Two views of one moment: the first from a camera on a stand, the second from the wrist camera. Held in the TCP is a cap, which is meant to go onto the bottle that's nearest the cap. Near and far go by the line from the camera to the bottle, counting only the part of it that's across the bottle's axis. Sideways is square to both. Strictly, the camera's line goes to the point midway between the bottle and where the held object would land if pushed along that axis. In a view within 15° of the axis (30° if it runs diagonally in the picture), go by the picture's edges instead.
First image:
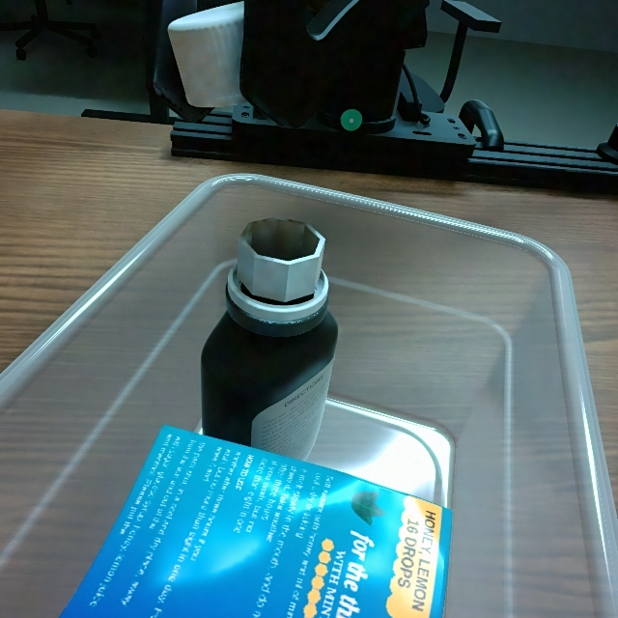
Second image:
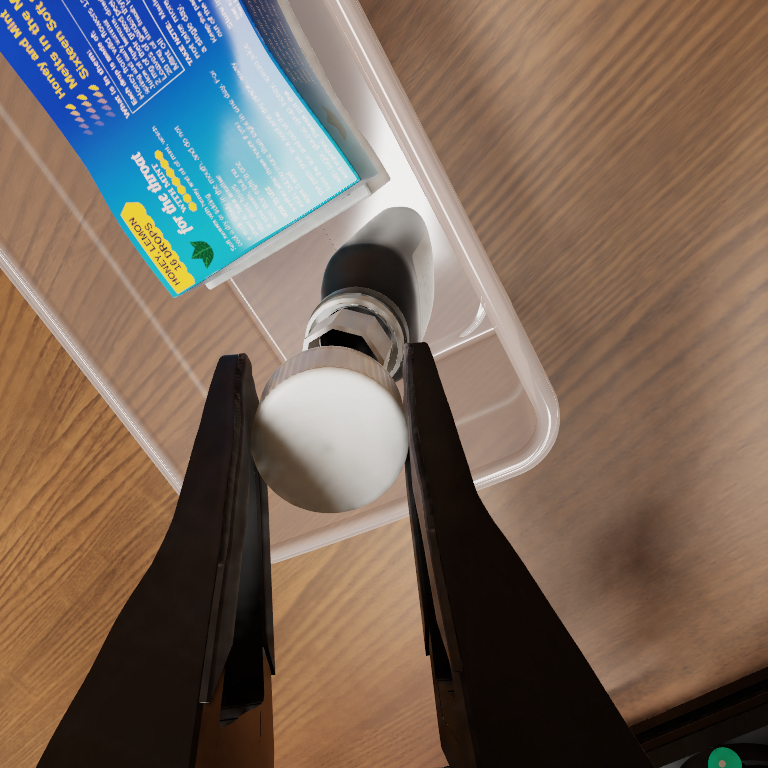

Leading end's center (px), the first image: (250, 86)
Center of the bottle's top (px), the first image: (282, 239)
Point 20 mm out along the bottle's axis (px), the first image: (288, 171)
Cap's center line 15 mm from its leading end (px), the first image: (233, 13)
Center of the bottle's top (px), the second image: (341, 365)
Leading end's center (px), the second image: (331, 415)
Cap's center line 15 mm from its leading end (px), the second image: (330, 442)
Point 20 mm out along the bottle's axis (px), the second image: (321, 398)
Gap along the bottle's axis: 39.3 mm
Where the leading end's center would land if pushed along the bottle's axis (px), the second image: (370, 344)
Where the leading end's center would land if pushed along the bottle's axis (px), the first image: (244, 233)
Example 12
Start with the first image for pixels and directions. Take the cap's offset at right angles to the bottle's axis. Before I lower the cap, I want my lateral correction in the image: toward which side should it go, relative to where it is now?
The right.
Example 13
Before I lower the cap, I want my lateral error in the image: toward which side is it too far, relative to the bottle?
The left.
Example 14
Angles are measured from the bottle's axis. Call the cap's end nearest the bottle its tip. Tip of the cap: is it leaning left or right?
Right.
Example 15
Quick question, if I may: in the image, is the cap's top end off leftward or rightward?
It is off 17° leftward.
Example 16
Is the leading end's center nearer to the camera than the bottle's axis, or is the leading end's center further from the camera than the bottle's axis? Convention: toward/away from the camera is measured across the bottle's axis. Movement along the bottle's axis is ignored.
Further
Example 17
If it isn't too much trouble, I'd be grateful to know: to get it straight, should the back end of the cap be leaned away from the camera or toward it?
Toward
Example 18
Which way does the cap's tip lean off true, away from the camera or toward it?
Toward
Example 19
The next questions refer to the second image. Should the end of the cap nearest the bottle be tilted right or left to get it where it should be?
right
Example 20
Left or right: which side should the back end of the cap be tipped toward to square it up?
Left
